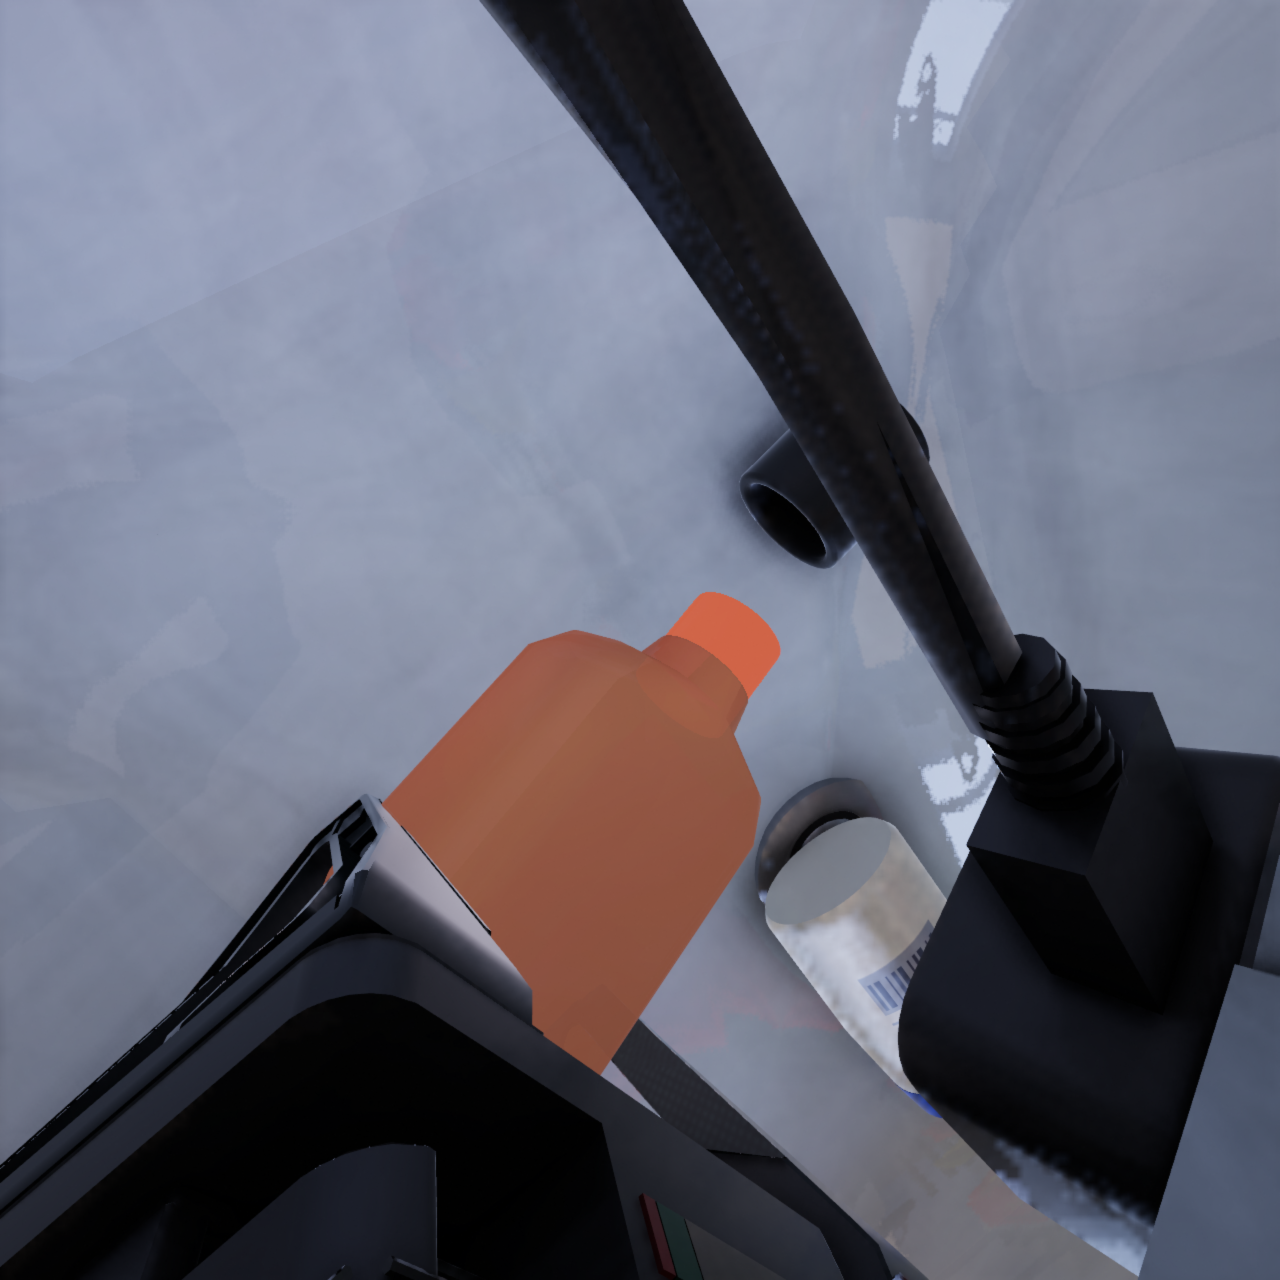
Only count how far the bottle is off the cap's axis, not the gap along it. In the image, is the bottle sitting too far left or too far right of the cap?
Right

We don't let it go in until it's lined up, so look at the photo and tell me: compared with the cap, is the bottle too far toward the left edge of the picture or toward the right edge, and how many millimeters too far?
Toward the right edge, 9.2 mm

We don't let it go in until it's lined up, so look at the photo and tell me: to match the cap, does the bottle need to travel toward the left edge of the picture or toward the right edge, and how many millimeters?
Toward the left edge, 9.2 mm

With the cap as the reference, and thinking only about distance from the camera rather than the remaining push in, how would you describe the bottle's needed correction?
Further from the camera

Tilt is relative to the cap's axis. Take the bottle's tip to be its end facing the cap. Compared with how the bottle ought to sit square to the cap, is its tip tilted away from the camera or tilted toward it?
Away from the camera

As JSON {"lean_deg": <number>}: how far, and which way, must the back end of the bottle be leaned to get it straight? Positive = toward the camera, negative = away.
{"lean_deg": -16}

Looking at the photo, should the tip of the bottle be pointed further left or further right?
It should be pointed further right.
